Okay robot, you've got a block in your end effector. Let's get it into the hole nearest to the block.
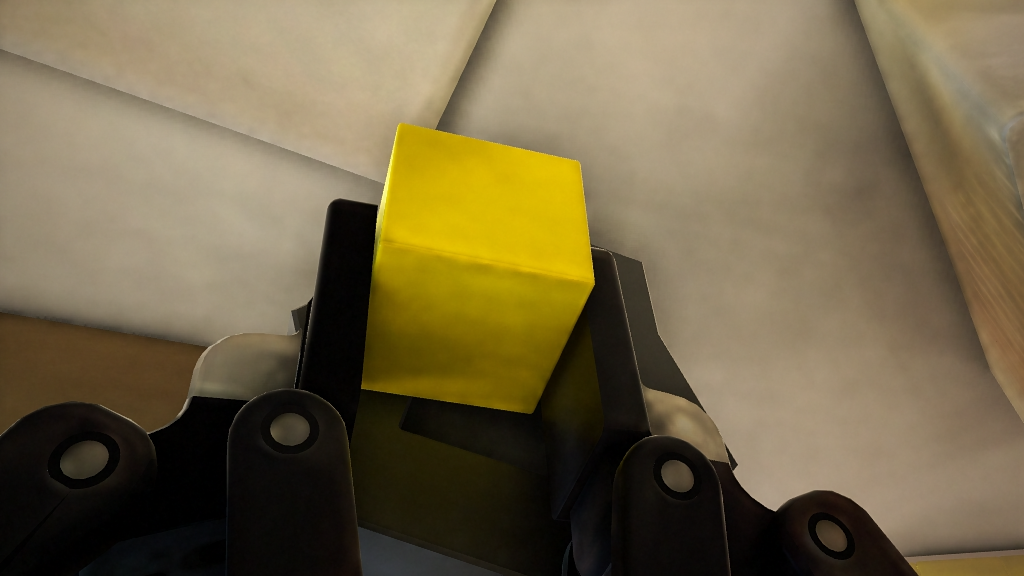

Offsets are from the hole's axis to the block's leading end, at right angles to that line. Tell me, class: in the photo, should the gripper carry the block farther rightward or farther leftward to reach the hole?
It should carry it farther rightward.
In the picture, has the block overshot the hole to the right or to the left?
It has overshot to the left.
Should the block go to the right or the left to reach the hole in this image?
The right
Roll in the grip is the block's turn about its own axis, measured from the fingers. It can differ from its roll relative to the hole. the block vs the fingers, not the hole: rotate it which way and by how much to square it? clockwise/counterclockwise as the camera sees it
counterclockwise, 3°
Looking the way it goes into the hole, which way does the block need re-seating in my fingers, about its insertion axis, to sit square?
Counterclockwise
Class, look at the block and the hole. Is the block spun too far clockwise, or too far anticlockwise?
anticlockwise
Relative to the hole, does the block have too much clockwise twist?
No.
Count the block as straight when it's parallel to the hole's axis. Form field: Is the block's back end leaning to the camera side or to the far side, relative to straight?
The back end leans 2° to the camera side.
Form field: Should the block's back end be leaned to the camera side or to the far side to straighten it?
The back end should be leaned 2° to the far side.
